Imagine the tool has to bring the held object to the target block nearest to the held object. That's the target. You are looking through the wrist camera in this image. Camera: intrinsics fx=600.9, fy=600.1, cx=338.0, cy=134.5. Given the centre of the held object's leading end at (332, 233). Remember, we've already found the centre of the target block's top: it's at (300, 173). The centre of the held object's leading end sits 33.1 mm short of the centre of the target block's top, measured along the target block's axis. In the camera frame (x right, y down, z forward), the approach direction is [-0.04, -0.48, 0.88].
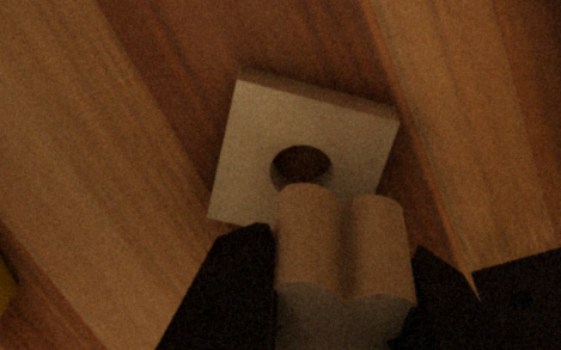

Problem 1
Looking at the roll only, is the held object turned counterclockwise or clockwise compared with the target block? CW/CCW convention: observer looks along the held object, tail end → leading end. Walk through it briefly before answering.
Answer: Across its leading end, its midline runs from (270, 223) to (393, 243)
Matched to the target block, that would run from (271, 220) to (392, 245)
So it's rolled about 3° counterclockwise
=> Counterclockwise

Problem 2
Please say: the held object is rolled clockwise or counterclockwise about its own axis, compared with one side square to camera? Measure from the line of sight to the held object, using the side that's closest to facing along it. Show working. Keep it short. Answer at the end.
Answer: Across its leading end, its midline runs from (270, 223) to (393, 243)
Square to the camera, that would run from (269, 234) to (395, 232)
So it's rolled about 13° clockwise
=> Clockwise

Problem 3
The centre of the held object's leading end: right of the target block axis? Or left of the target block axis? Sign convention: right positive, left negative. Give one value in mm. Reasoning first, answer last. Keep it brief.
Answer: Leading end at (332, 233), target block at (300, 173)
Gap along the axis ≈ 33.1 mm
Pushed straight on, it lands at (328, 154)
Its miss has a component of 28.5 px right
Scale that way ≈ 3.81 px/mm
Offset = 28.5 / 3.81 = 7.5 mm
=> +7.5

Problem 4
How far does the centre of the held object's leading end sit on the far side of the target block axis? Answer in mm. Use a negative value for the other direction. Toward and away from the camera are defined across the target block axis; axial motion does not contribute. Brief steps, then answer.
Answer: Leading end at (332, 233), target block at (300, 173)
Gap along the axis ≈ 33.1 mm
Pushed straight on, it lands at (328, 154)
Its miss has a component of 18.4 px toward the camera
Scale that way ≈ 3.25 px/mm
Offset = 18.4 / 3.25 = 5.7 mm
=> -5.7

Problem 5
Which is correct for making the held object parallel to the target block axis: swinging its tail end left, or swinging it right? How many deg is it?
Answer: Right, 2°

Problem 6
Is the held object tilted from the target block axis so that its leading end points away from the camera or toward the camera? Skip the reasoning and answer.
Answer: Toward

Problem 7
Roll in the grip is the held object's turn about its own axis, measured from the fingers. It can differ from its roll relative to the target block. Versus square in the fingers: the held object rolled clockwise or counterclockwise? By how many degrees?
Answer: Clockwise, 1°
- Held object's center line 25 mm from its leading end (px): (333, 329)
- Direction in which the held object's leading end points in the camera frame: [-0.01, -0.55, 0.84]
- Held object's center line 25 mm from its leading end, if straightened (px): (337, 321)
